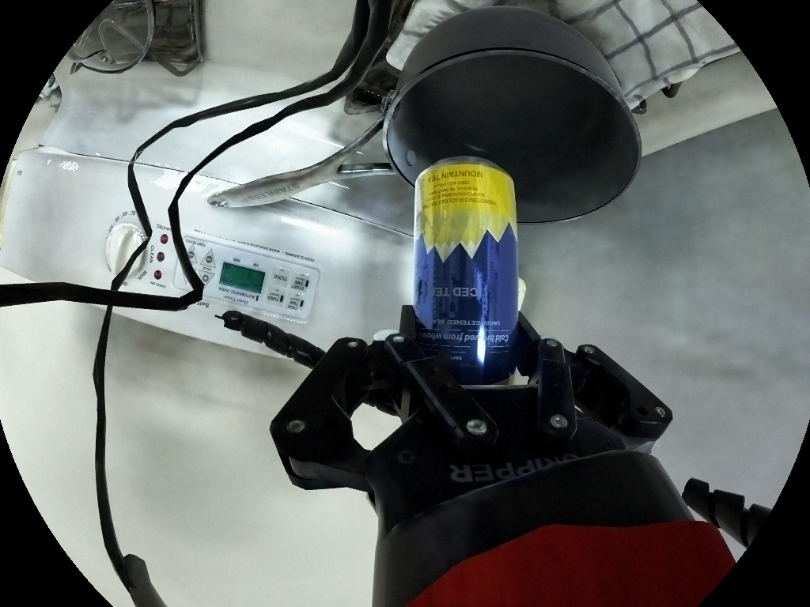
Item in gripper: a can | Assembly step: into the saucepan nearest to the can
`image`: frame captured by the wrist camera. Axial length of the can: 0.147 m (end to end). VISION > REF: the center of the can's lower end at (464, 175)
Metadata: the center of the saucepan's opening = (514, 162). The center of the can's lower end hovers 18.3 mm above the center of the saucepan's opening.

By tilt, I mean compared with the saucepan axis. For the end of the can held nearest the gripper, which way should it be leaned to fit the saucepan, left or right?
left
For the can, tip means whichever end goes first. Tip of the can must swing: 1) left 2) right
2
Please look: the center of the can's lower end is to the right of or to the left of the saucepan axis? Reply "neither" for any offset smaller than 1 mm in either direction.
left
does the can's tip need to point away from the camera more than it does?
yes
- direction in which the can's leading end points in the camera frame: [0.03, -1.00, 0.04]
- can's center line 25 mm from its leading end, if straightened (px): (460, 211)
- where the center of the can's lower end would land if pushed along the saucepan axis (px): (466, 153)
